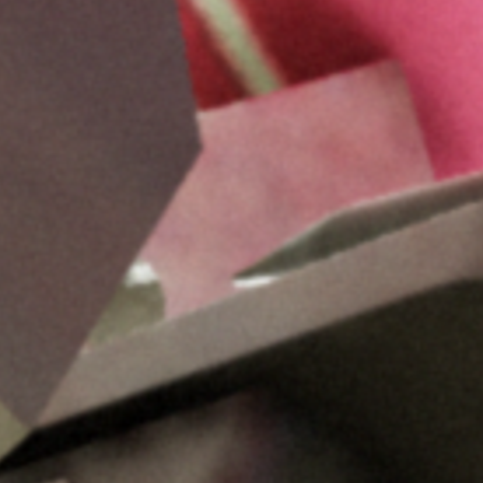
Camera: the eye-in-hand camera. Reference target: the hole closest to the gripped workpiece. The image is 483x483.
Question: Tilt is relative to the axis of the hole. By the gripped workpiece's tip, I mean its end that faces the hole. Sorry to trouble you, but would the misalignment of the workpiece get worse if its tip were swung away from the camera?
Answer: No
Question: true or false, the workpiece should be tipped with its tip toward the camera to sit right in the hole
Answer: false
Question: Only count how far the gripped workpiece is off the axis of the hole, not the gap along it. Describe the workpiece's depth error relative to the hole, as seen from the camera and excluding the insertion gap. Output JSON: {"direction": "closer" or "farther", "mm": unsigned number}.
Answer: {"direction": "farther", "mm": 3}
